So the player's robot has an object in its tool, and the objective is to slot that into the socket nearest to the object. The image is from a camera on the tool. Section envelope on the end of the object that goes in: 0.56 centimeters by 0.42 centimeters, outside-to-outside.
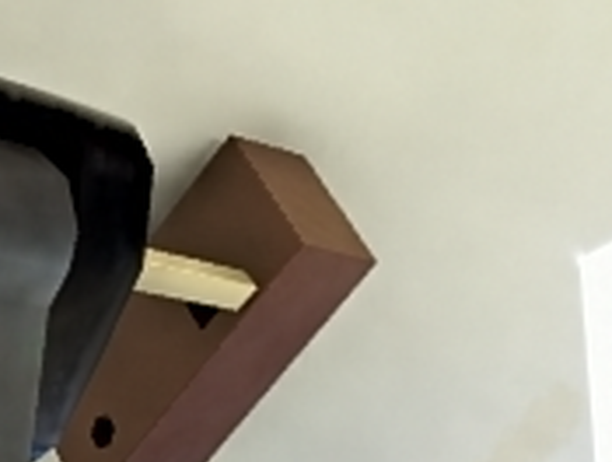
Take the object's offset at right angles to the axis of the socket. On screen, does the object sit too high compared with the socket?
Yes
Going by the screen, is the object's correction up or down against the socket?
The correction is down on the screen.
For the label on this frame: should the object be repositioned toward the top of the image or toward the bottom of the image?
Bottom
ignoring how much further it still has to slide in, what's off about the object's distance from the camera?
it's too close
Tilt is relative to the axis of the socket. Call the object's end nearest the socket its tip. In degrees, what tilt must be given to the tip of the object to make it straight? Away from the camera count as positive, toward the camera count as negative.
-12°
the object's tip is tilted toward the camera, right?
no
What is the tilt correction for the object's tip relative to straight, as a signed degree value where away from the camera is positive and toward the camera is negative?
-12°
